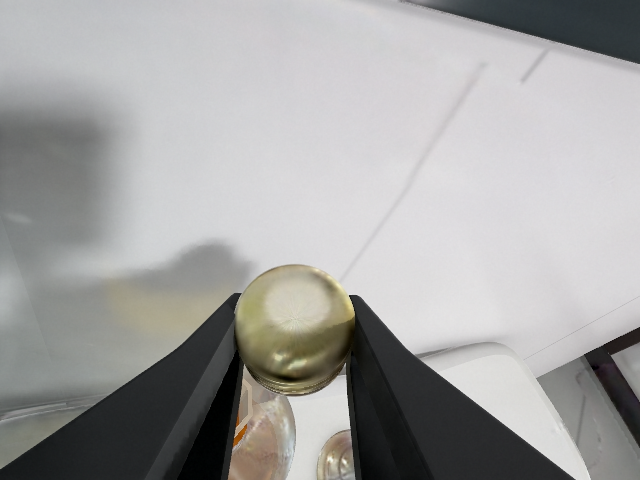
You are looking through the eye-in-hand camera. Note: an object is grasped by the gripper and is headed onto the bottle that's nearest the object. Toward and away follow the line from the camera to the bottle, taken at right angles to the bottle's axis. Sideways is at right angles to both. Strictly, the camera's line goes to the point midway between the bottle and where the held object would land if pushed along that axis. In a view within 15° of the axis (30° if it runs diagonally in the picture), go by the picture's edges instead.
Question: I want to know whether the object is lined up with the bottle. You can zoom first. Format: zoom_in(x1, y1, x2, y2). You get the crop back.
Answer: zoom_in(160, 180, 460, 480)
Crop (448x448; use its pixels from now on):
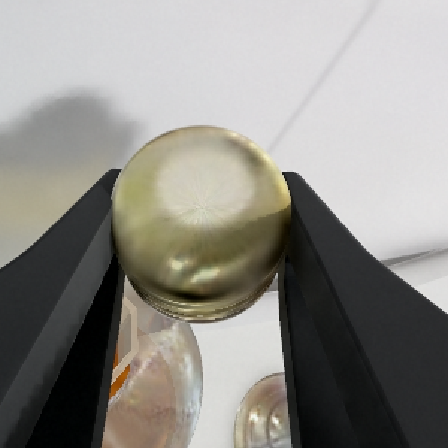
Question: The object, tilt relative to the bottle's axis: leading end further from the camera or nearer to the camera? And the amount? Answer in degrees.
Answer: further, 17 degrees
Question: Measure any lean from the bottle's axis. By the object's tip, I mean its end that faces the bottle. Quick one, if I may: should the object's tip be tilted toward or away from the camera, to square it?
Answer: Toward
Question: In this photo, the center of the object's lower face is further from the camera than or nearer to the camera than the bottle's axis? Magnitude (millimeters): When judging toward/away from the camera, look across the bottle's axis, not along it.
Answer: further, 12.6 mm
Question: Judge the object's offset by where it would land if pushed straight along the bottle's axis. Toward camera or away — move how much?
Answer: 12.6 mm toward the camera.
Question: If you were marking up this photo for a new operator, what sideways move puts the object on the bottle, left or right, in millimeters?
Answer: Left, 9.6 mm
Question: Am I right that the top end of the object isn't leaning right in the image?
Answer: Yes
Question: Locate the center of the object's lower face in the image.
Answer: (202, 238)
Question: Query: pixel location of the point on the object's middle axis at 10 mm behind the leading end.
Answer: (203, 223)
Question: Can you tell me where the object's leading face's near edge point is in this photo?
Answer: (161, 314)
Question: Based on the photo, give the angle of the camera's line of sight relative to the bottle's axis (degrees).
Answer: 18 degrees
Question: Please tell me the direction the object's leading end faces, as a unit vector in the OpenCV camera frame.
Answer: [-0.07, 0.44, 0.89]
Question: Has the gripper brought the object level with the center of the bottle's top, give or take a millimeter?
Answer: no
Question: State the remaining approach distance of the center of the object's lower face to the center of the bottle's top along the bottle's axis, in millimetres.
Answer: 35.0 mm
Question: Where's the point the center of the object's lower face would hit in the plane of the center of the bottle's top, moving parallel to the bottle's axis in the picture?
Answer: (155, 304)
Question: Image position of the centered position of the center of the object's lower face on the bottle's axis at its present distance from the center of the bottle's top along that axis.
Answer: (118, 267)
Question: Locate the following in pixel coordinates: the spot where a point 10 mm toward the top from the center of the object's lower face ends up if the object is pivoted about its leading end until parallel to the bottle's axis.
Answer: (219, 213)
